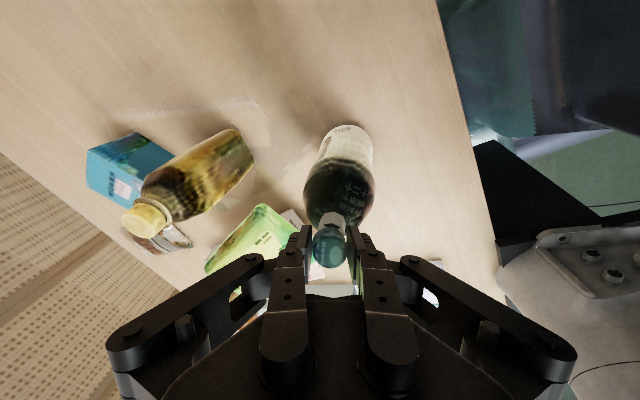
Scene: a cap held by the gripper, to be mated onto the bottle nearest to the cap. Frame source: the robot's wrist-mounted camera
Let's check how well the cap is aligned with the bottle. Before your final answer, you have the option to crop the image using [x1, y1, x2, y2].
[280, 200, 380, 300]
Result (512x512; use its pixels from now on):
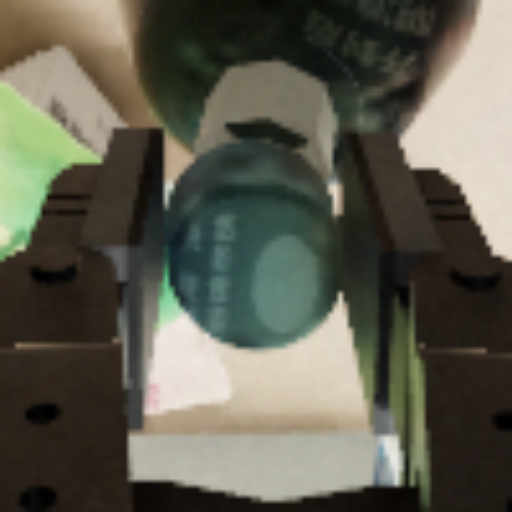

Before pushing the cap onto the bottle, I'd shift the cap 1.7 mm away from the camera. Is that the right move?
No. That move goes the wrong way. Tilt the cap's rear end 6° left and 22° away from the camera, pivoting on its leading end. Move the cap 1.7 mm towards the camera. Then push it straight on.
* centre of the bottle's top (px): [261, 162]
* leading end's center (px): [251, 220]
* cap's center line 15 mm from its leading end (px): [255, 271]
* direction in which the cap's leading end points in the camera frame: [0.00, -0.24, 0.97]
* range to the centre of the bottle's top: 16.8 cm
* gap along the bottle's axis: 10.0 mm
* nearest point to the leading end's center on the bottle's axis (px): [252, 211]
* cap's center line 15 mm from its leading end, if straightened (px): [235, 304]
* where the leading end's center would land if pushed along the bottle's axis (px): [260, 171]
